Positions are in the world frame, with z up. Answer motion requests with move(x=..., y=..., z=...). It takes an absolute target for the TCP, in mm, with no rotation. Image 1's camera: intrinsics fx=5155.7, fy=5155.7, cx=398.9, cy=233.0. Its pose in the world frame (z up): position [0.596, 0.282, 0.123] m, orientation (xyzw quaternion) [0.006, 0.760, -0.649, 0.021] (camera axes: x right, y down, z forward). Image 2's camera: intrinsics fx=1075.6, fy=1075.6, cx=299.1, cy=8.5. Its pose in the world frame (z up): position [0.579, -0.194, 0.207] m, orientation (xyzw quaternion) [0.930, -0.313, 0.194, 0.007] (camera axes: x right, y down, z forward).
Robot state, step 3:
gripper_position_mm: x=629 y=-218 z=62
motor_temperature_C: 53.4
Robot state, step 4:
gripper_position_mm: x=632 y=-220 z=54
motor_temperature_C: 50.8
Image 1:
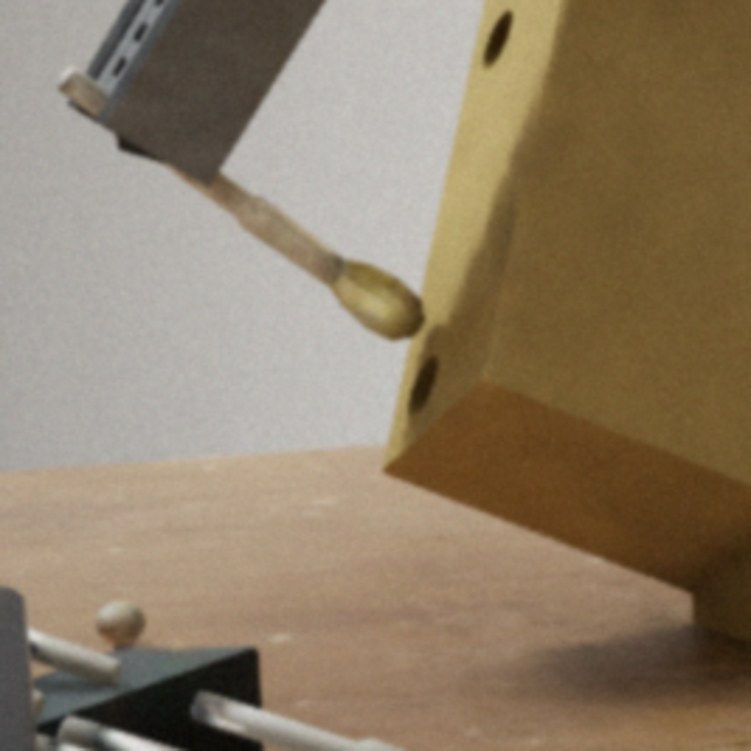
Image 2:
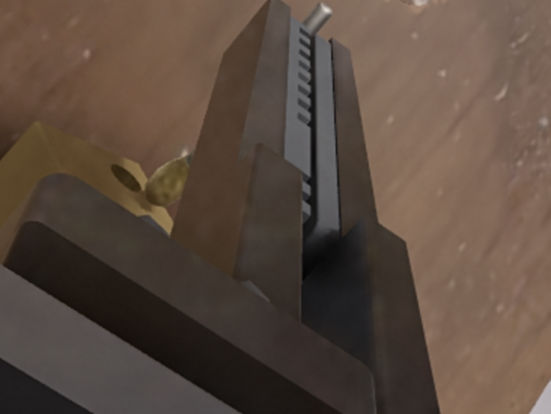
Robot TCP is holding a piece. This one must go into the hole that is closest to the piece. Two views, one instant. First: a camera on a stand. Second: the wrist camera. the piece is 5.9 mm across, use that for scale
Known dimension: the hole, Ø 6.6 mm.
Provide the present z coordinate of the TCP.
54
